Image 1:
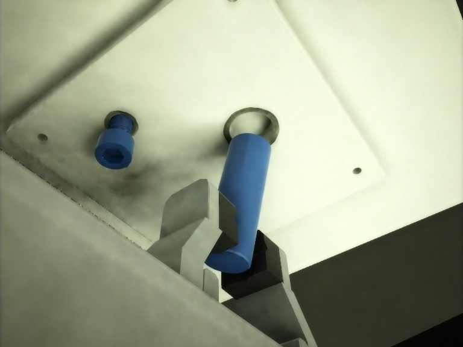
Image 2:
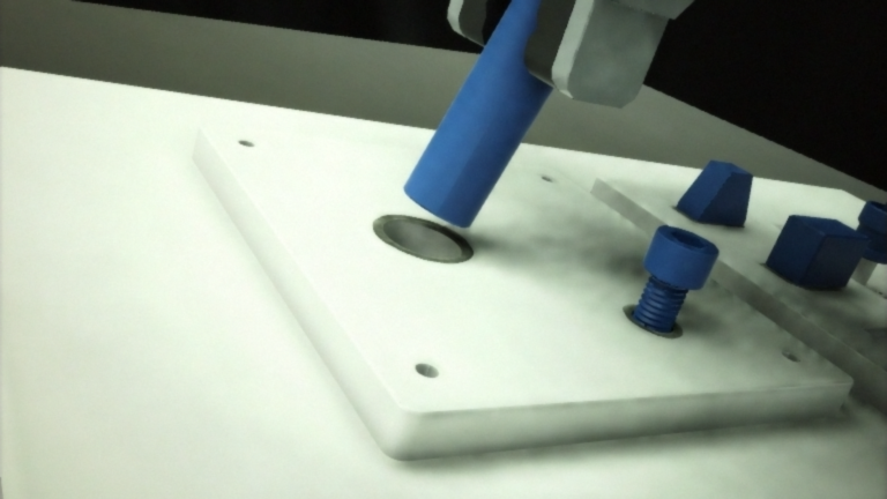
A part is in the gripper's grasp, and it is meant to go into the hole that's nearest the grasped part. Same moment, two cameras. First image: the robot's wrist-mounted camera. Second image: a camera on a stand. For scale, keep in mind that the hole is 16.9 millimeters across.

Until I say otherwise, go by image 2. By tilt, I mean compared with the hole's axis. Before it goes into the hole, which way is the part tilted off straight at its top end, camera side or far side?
Far side
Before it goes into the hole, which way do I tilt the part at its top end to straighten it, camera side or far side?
Camera side
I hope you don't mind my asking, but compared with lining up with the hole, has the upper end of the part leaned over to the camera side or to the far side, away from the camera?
Far side
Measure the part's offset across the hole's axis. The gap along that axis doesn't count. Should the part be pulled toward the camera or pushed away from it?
pulled
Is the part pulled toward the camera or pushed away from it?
pushed
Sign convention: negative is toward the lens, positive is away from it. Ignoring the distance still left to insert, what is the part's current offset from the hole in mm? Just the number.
3.5
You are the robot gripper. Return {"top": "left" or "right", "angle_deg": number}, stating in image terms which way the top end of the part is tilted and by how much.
{"top": "right", "angle_deg": 12}
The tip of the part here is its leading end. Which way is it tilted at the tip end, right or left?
left
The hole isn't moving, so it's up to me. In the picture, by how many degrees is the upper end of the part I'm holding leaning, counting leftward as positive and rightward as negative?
-12°
